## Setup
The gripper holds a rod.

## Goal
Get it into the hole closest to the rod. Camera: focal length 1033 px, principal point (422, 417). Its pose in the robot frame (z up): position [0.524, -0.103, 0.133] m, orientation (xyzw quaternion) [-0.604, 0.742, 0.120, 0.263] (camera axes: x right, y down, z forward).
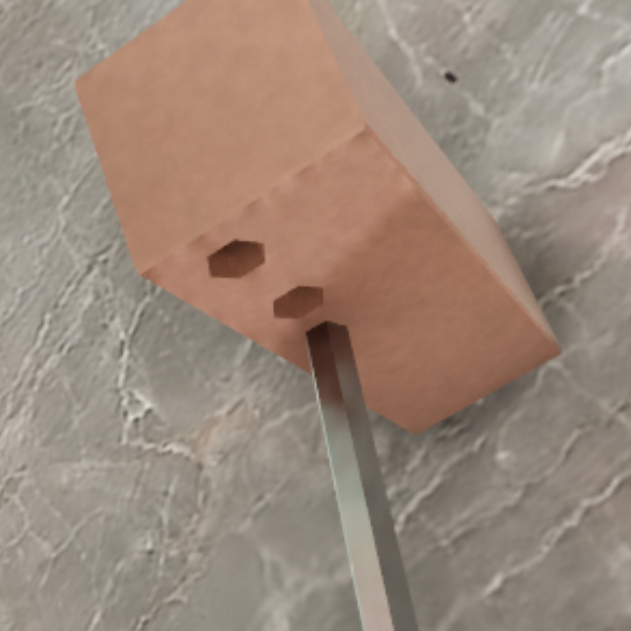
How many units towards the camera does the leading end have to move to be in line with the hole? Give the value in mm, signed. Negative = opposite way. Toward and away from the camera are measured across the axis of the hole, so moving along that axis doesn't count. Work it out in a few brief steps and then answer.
Leading end at (326, 337), hole at (298, 302)
Gap along the axis ≈ 3.0 mm
Pushed straight in, it lands at (317, 314)
Its miss has a component of 18.4 px further from the camera
Scale that way ≈ 4.72 px/mm
Offset = 18.4 / 4.72 = 3.9 mm
So: +3.9
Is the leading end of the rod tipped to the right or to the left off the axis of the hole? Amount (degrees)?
7° right
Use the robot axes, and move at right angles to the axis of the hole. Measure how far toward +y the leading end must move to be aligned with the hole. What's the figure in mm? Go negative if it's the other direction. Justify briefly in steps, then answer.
Move to the right ≈ -1.4 mm, along [0.26, -0.83, -0.49]
Move further from the camera ≈ -3.9 mm, along [-0.15, 0.47, -0.87]
y: -1.4 × -0.83 + -3.9 × 0.47 = -0.7 mm
So: -0.7
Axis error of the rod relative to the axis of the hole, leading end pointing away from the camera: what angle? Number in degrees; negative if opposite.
+15
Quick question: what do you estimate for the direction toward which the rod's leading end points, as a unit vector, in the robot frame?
[0.91, 0.30, -0.29]
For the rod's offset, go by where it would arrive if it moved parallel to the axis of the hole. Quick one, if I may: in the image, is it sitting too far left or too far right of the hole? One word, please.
right
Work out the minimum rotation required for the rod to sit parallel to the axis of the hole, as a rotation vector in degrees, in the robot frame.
[5, -16, -1]
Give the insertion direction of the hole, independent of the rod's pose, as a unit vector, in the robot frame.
[0.96, 0.30, 0.00]
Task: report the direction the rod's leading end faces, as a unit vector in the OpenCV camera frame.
[-0.21, -0.76, 0.61]
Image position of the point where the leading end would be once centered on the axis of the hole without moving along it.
(307, 325)
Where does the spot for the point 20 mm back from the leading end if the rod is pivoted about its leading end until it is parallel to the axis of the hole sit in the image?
(393, 498)
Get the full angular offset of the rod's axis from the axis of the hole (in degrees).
17
